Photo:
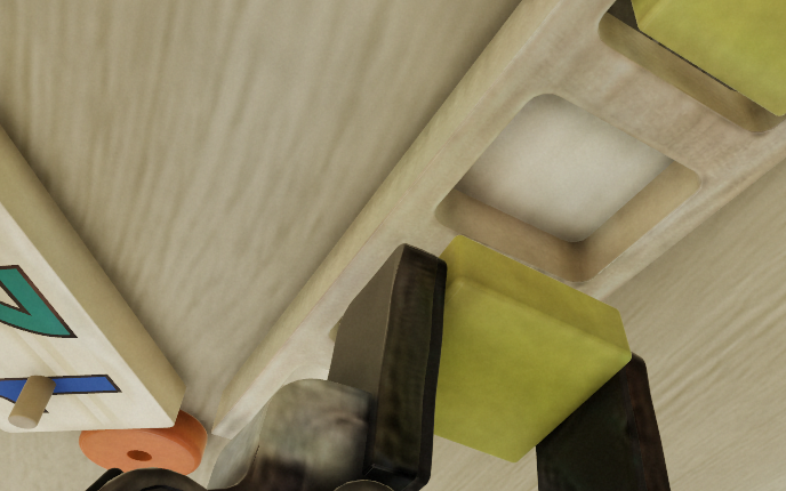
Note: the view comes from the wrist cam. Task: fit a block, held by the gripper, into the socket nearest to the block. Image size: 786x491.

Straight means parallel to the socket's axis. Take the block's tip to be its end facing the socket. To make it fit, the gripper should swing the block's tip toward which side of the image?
Right

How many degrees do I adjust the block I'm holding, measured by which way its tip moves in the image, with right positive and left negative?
3.9°

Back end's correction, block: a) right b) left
b

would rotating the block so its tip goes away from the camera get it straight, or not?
no

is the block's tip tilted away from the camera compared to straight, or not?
yes

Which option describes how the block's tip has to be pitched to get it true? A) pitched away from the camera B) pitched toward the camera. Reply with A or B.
B

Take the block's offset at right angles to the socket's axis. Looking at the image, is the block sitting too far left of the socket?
Yes

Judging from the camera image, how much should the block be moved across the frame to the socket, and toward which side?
14.8 mm toward the right
